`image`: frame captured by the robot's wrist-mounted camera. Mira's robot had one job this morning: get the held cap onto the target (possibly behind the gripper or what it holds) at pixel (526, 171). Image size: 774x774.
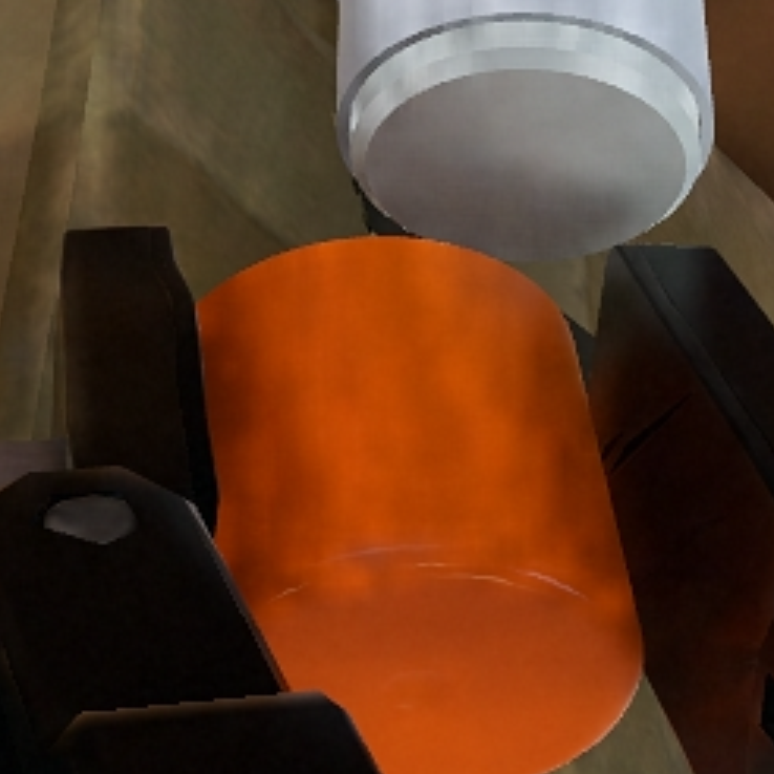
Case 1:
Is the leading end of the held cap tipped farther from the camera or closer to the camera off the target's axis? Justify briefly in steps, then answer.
If it were straight, the held cap would be seen about 56° from end-on
It's seen about 50° from end-on
Its tail end leans 56 - 50 = 6° closer to the camera, so its leading end points farther from the camera
Answer: Farther

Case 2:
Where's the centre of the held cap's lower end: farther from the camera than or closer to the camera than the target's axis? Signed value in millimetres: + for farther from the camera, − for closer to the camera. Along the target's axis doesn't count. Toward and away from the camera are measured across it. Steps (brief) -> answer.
Leading end at [366, 374], target at [526, 171]
Gap along the axis ≈ 10.6 mm
Pushed straight on, it lands at [369, 246]
Its miss has a component of 75.7 px farther from the camera
Scale that way ≈ 8.94 px/mm
Offset = 75.7 / 8.94 = 8.5 mm
Answer: 8.5
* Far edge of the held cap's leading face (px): [373, 503]
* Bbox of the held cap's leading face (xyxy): [159, 233, 575, 501]
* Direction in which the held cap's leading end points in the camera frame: [-0.01, -0.71, 0.71]
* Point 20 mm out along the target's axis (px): [532, 428]
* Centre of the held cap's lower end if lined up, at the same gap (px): [529, 303]
